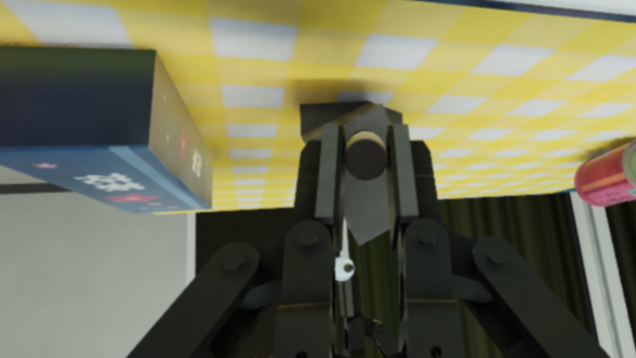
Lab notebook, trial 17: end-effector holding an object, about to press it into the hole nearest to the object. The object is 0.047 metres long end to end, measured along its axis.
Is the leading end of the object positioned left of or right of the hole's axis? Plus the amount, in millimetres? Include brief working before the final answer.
Leading end at [365, 149], hole at [364, 147]
Gap along the axis ≈ 16.8 mm
Pushed straight in, it lands at [357, 144]
Its miss has a component of 6.9 px left
Scale that way ≈ 2.13 px/mm
Offset = 6.9 / 2.13 = 3.2 mm
So: left, 3.2 mm

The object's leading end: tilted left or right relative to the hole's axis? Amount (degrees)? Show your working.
Leading end at [365, 149]
30 mm back along its center line: [365, 154]
If it were straight, that would be at [383, 159]
The difference has a component of 17.3 px left
At about 2.76 px/mm, that's 17.3 / 2.76 = 6.3 mm
Its tail end leans asin(6.3 / 30) = 12° that way, so its leading end points right
So: right, 12 deg

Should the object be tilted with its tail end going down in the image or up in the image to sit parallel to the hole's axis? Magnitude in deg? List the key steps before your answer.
Leading end at [365, 149]
30 mm back along its center line: [365, 154]
If it were straight, that would be at [383, 159]
The difference has a component of 5.1 px up in the image
At about 2.8 px/mm, that's 5.1 / 2.8 = 1.8 mm
Its tail end leans asin(1.8 / 30) = 3° that way, so its leading end points down in the image
So: down, 3 deg

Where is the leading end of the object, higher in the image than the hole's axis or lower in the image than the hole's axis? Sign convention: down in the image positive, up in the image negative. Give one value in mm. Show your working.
Leading end at [365, 149], hole at [364, 147]
Gap along the axis ≈ 16.8 mm
Pushed straight in, it lands at [357, 144]
Its miss has a component of 2.9 px up in the image
Scale that way ≈ 2.15 px/mm
Offset = 2.9 / 2.15 = 1.3 mm
So: -1.3

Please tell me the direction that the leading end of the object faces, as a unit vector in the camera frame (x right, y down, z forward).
[-0.06, -0.09, 0.99]

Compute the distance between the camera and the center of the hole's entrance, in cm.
19.5 cm

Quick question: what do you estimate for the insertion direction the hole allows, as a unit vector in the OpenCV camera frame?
[-0.27, -0.15, 0.95]

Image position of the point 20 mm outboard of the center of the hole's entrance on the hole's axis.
[374, 153]

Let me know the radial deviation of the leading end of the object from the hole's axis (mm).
3.5 mm
